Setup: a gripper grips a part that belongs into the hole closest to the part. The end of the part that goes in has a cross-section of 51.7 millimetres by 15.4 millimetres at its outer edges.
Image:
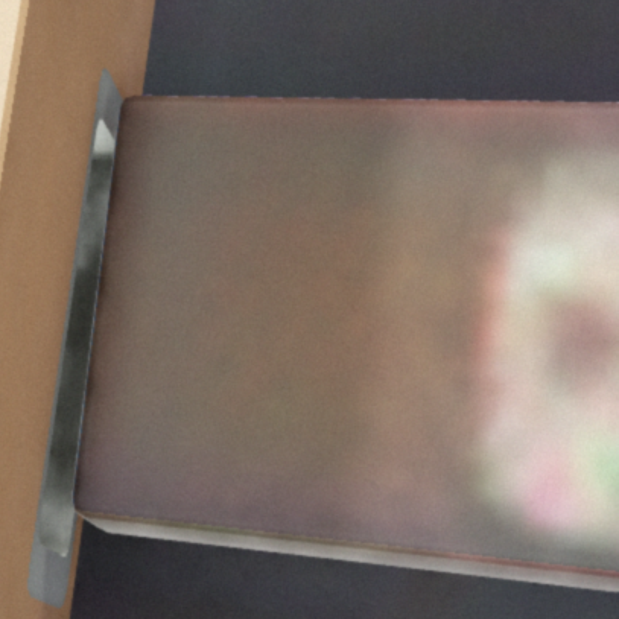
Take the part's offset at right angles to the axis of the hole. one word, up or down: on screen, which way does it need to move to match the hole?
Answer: down
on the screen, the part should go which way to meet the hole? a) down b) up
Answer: a
